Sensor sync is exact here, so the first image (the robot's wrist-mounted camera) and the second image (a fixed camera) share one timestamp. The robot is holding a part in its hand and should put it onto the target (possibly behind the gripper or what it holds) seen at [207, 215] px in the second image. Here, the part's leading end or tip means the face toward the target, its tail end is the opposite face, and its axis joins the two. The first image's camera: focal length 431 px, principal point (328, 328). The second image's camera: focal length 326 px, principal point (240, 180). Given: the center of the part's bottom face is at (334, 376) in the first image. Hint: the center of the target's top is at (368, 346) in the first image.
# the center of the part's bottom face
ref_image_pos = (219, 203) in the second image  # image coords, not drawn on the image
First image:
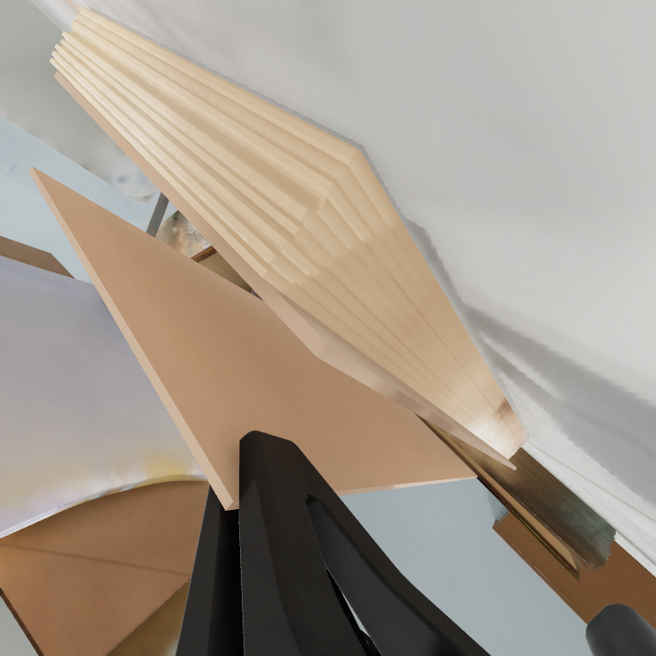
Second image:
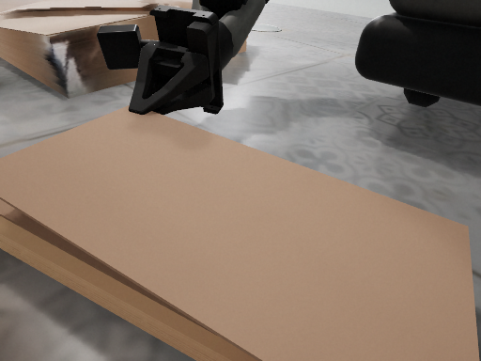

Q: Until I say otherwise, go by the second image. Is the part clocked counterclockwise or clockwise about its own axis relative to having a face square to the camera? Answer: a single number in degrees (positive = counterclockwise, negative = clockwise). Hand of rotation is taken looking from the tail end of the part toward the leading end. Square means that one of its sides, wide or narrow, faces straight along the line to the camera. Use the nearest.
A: -30
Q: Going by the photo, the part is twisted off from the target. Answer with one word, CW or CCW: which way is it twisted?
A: CW
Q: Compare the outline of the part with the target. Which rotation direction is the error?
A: Clockwise
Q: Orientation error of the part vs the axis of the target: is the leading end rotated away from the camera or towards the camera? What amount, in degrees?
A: away, 1 degree
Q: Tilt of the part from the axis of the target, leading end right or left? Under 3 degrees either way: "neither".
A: neither
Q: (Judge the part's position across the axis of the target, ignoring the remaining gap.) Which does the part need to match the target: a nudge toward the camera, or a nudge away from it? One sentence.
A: It needs a nudge away from the camera.
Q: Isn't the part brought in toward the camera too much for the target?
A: Yes
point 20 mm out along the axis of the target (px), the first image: (339, 378)
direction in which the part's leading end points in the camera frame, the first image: [0.65, -0.75, -0.09]
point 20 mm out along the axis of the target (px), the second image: (207, 191)
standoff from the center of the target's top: 23.4 mm
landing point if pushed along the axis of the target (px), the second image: (217, 232)
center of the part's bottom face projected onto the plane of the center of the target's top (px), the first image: (365, 341)
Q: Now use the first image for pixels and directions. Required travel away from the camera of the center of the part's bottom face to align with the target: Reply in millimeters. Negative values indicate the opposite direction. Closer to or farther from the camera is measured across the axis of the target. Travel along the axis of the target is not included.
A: -17.4
